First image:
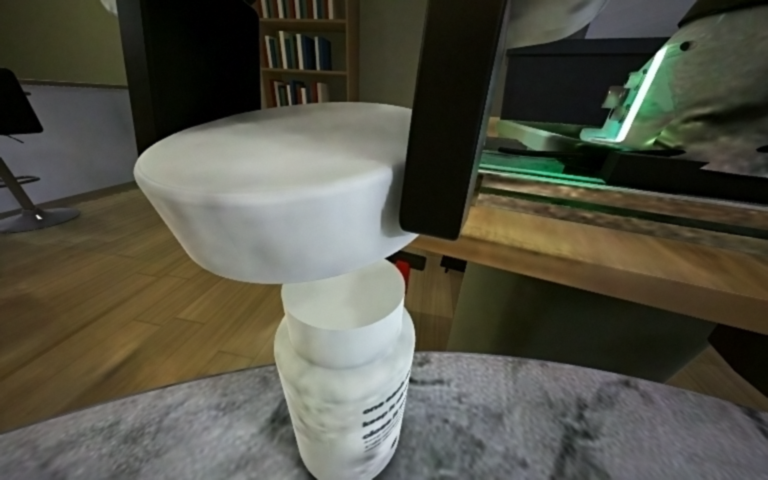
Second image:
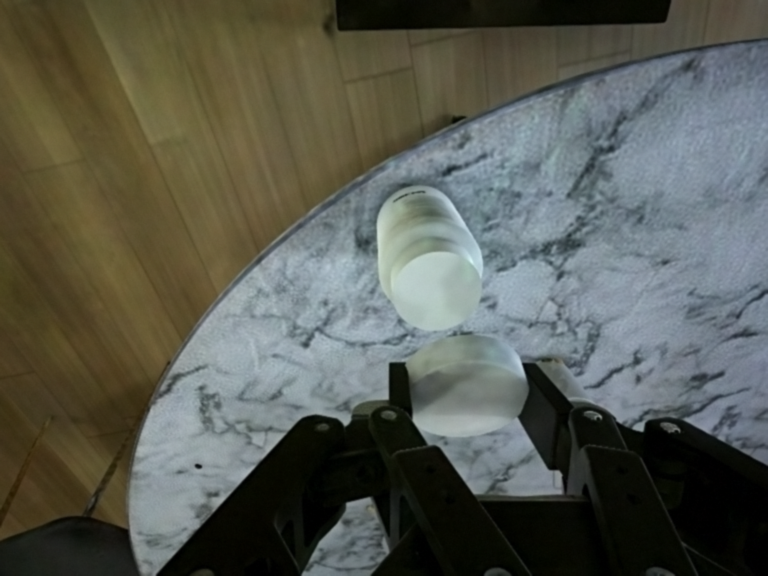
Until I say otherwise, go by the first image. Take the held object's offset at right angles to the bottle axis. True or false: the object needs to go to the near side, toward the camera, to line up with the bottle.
False
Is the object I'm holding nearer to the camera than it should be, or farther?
It's nearer than it should be.
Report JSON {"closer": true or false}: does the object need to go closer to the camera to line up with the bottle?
{"closer": false}
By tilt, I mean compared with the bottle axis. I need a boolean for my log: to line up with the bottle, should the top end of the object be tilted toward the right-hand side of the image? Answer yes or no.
yes
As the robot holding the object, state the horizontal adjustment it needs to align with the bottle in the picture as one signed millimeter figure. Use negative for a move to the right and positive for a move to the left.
-5.4 mm
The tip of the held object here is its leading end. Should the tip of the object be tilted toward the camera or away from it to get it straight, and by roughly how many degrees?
Toward the camera, 9°
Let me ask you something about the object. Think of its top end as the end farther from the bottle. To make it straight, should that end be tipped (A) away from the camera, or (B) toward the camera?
A
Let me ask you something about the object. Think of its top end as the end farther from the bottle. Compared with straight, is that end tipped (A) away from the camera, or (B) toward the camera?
B
